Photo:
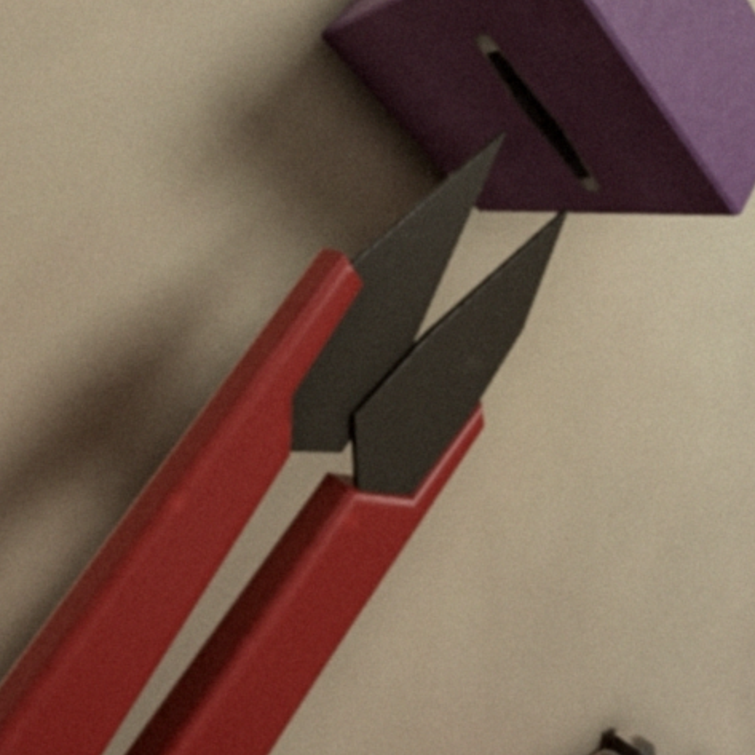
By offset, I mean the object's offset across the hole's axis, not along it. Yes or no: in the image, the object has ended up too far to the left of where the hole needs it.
No

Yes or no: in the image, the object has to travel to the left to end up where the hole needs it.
Yes

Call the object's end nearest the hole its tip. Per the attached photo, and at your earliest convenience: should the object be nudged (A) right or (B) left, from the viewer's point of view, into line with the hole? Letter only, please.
B

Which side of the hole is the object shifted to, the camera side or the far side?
The camera side, 4 mm.

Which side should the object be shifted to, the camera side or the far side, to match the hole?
The far side, 4 mm.
